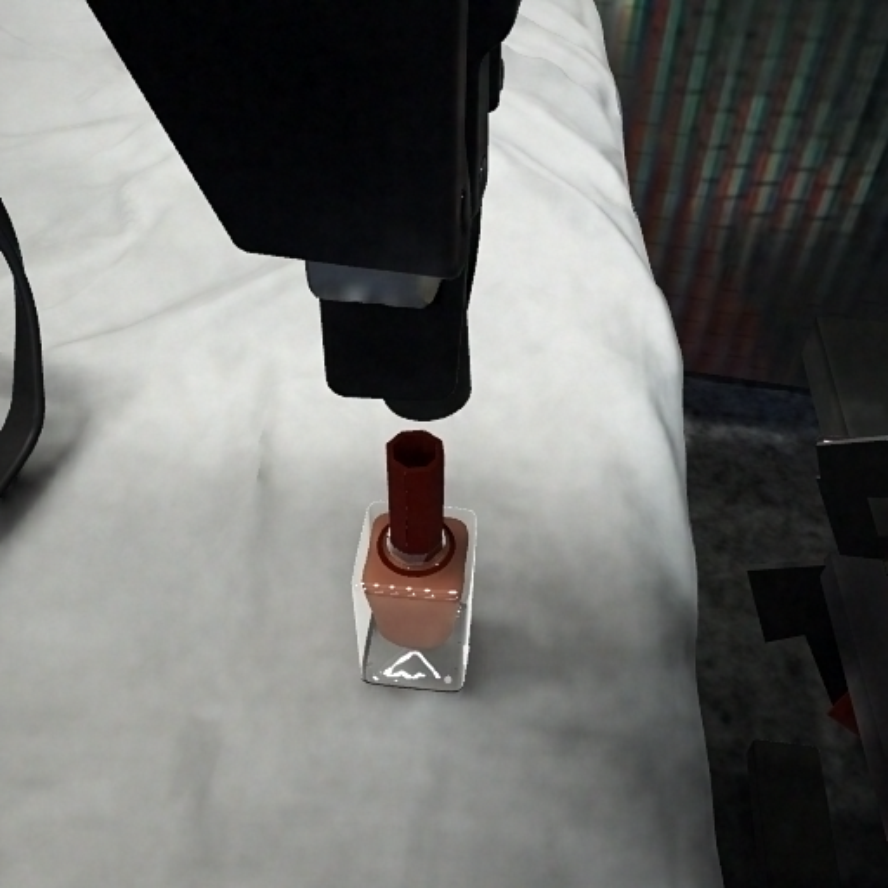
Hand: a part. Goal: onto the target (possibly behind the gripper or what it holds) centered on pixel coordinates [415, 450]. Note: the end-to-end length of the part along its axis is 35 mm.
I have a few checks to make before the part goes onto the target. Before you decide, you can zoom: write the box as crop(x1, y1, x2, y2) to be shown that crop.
crop(310, 340, 530, 560)
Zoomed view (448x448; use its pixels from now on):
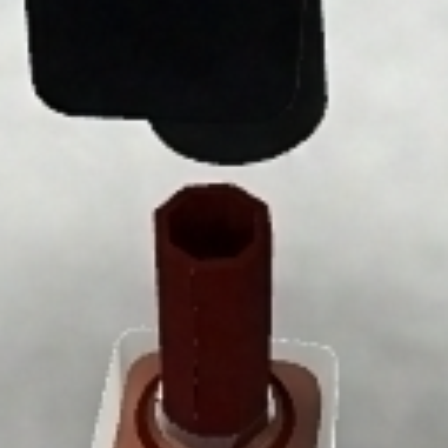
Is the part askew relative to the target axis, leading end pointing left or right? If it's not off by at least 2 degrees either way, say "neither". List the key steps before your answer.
Leading end at [237, 104]
10 mm back along its center line: [228, 21]
If it were straight, that would be at [237, 22]
The difference has a component of 8.9 px left
At about 11.25 px/mm, that's 8.9 / 11.25 = 0.8 mm
Its tail end leans asin(0.8 / 10) = 5° that way, so its leading end points right
Answer: Right
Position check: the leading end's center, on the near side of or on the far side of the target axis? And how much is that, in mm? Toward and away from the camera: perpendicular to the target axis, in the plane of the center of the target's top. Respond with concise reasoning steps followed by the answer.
Leading end at [237, 104], target at [212, 225]
Gap along the axis ≈ 19.3 mm
Pushed straight on, it lands at [237, 244]
Its miss has a component of 19.2 px to the near side
Scale that way ≈ 7.28 px/mm
Offset = 19.2 / 7.28 = 2.6 mm
Answer: Near side, 2.6 mm
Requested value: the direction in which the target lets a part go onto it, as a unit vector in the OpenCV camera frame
[-0.02, 0.69, 0.73]
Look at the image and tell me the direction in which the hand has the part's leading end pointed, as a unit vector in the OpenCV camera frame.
[0.06, 0.70, 0.72]
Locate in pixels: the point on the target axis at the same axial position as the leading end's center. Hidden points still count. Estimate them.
[211, 85]
